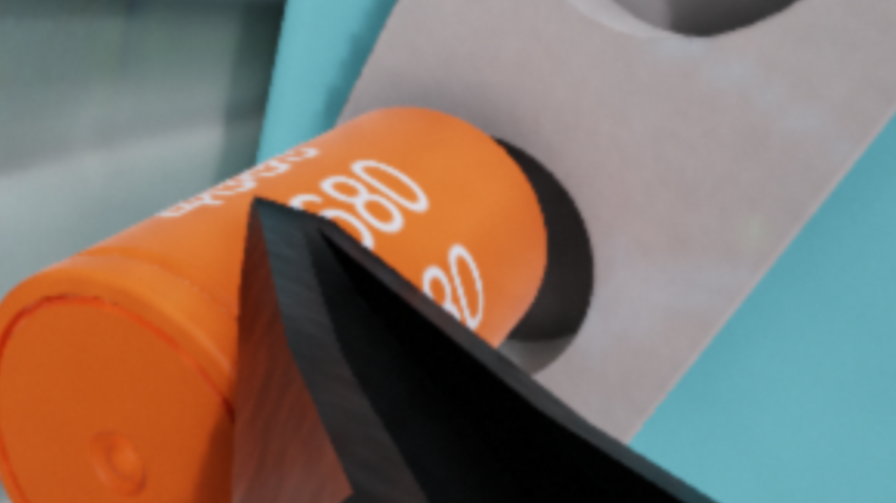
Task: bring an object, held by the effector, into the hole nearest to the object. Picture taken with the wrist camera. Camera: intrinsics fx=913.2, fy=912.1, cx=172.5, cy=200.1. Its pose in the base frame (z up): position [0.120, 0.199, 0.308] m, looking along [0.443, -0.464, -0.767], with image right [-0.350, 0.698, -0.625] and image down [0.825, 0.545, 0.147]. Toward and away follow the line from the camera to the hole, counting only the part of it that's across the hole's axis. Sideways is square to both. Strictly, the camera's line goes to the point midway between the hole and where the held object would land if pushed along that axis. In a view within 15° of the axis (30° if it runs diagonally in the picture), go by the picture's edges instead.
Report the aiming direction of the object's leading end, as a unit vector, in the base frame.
[-0.11, -0.09, -0.99]
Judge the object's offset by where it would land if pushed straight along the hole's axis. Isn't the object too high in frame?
Yes
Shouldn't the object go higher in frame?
No
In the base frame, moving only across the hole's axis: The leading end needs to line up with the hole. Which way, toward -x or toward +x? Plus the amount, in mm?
+x, 2 mm
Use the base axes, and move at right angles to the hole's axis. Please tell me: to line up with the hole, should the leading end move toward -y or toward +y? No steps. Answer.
+y
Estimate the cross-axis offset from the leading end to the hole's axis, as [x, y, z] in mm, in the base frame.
[2.0, 7.8, 0.0]
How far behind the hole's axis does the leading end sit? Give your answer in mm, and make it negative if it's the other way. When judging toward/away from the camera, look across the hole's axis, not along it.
2
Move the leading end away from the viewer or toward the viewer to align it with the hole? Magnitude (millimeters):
toward, 2 mm
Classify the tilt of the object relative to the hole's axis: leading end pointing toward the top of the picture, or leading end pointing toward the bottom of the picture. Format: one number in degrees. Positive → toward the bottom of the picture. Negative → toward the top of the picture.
-7.6
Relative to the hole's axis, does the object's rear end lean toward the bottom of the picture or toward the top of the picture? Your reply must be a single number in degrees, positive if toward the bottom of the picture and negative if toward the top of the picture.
7.6
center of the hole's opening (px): (454, 261)
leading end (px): (415, 231)
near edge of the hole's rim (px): (577, 207)
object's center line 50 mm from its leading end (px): (271, 343)
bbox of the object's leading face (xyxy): [303, 105, 548, 348]
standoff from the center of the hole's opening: 3 mm
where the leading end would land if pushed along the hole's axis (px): (423, 227)
